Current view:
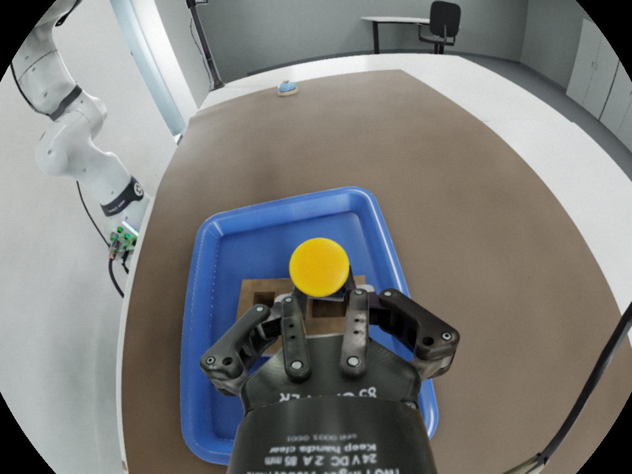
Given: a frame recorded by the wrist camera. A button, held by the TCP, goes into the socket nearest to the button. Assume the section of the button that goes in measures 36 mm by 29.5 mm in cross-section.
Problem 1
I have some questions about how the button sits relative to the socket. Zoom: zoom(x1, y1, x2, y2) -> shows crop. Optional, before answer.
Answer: zoom(240, 170, 390, 320)
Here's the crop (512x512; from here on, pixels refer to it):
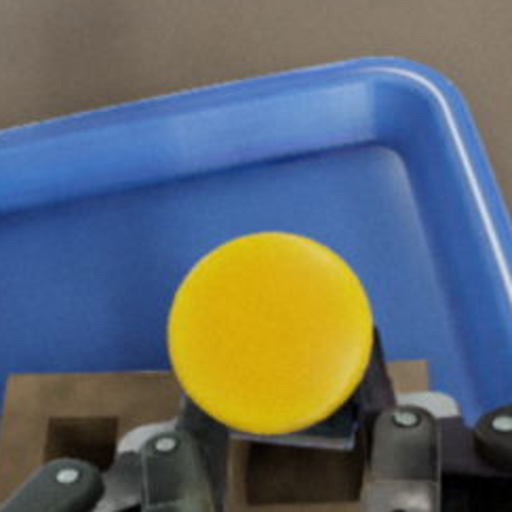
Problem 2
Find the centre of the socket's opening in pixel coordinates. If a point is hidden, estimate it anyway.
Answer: (298, 449)
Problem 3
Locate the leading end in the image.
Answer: (298, 394)
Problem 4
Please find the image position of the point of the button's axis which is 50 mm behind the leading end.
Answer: (281, 357)
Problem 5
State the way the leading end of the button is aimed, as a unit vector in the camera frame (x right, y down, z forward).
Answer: [0.12, 0.35, 0.93]
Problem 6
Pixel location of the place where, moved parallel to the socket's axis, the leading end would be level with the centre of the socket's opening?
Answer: (308, 430)
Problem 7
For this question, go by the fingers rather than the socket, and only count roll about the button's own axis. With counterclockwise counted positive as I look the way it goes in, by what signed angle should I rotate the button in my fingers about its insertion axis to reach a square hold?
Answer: 13°
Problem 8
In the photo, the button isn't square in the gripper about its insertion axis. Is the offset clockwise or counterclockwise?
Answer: Clockwise
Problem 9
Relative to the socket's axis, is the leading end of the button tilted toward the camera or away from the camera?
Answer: Away
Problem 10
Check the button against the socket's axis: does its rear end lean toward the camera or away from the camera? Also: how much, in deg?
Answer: Toward, 15 degrees
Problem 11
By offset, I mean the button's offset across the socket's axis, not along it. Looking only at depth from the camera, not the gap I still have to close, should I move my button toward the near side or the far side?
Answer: Toward the near side.
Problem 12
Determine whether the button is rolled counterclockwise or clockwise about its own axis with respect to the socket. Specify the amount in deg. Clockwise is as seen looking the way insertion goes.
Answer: Clockwise, 7 degrees
